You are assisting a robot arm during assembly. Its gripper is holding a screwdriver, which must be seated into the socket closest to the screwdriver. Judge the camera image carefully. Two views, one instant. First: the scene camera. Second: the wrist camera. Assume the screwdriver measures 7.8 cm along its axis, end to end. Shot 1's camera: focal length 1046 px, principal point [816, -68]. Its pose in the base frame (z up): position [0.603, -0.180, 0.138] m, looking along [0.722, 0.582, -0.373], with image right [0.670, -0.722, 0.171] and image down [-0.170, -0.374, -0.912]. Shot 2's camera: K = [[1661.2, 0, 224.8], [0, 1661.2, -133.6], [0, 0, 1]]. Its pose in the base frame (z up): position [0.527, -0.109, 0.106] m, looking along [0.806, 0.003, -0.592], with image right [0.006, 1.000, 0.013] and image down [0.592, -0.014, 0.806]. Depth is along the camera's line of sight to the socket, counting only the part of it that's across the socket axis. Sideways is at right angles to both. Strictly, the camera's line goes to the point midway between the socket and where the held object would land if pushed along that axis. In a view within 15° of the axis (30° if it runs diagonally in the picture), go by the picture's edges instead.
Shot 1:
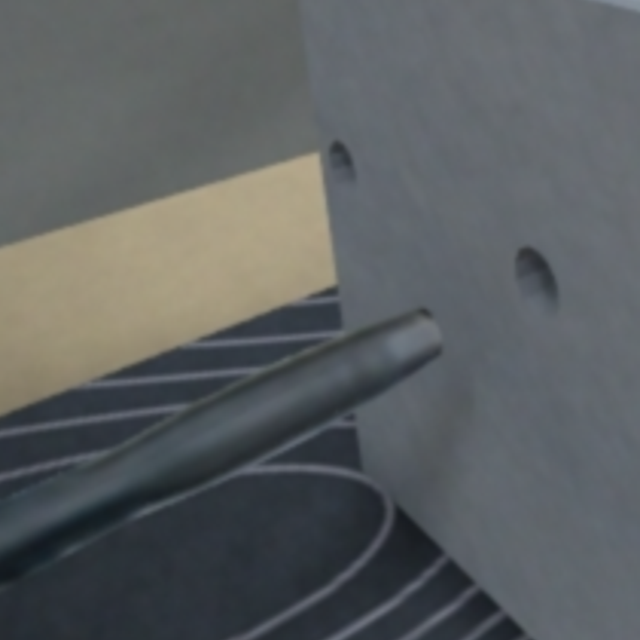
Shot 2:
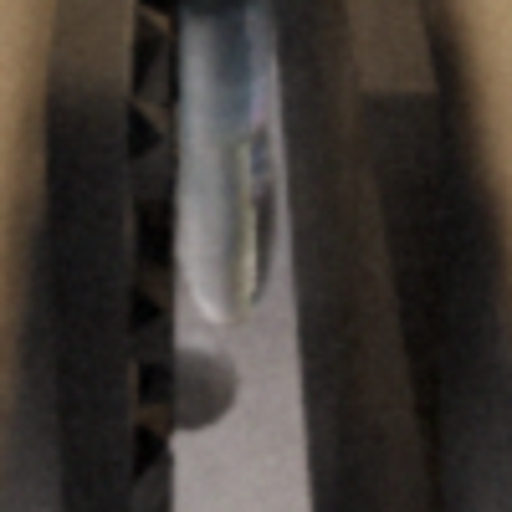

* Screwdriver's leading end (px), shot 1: [429, 331]
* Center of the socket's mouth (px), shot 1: [536, 284]
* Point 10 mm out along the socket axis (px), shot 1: [444, 328]
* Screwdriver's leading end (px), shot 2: [228, 294]
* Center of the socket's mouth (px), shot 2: [188, 380]
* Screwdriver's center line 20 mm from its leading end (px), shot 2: [228, 167]
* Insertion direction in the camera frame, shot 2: [0.01, 0.59, 0.81]
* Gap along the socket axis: 9.7 mm
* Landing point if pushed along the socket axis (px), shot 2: [229, 341]
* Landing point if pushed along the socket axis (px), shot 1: [517, 290]
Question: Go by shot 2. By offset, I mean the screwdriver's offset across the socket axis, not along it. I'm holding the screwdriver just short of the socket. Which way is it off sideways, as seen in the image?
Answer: Right.
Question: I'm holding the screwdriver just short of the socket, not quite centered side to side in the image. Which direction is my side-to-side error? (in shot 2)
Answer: Rightward.
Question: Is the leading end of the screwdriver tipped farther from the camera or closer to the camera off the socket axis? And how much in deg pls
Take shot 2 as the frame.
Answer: 1° closer
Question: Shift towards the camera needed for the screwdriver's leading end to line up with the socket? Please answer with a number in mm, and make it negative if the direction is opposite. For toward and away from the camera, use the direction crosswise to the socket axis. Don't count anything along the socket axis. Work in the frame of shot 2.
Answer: 3.0
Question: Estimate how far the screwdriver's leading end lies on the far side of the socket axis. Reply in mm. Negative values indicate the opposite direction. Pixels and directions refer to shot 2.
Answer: 3.0
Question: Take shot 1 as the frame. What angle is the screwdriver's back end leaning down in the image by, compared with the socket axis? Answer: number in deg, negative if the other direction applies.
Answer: 1
